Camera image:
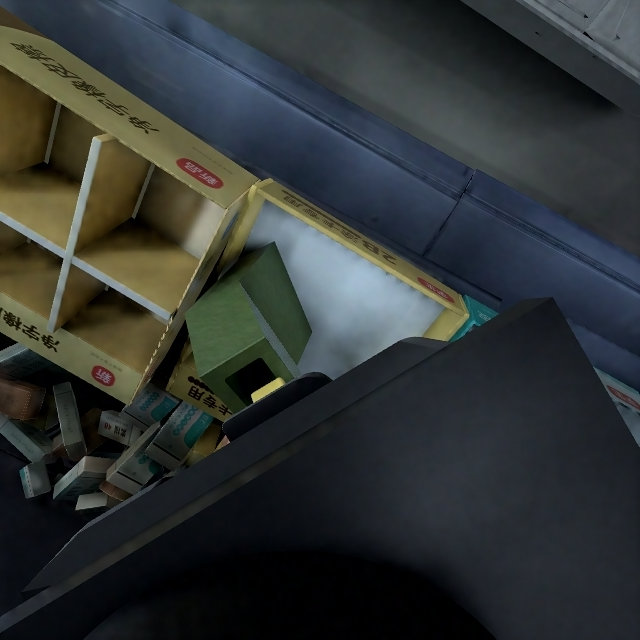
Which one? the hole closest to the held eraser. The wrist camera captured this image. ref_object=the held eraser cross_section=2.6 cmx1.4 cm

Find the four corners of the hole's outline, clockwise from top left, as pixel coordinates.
[223, 379], [260, 356], [292, 398], [258, 419]
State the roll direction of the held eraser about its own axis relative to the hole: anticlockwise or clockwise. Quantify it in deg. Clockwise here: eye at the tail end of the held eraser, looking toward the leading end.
Clockwise, 0.2 deg
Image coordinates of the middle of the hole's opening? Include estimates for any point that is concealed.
[259, 389]
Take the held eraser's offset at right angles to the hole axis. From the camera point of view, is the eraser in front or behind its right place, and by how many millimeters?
Behind, 6 mm
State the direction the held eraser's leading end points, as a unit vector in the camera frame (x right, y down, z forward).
[-0.37, -0.58, 0.73]
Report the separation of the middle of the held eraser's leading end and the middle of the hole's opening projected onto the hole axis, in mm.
4 mm
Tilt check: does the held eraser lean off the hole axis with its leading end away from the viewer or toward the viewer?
Toward
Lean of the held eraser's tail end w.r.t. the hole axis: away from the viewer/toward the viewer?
Away
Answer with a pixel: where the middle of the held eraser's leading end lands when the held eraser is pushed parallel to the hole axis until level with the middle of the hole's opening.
[275, 394]
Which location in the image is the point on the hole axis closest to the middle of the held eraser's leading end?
[262, 396]
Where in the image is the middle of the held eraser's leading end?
[278, 401]
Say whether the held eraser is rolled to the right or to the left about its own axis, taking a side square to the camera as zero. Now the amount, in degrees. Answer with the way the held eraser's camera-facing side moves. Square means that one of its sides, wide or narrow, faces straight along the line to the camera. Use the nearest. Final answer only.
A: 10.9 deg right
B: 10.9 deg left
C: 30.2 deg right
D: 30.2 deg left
B
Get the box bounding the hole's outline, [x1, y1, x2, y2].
[223, 356, 292, 419]
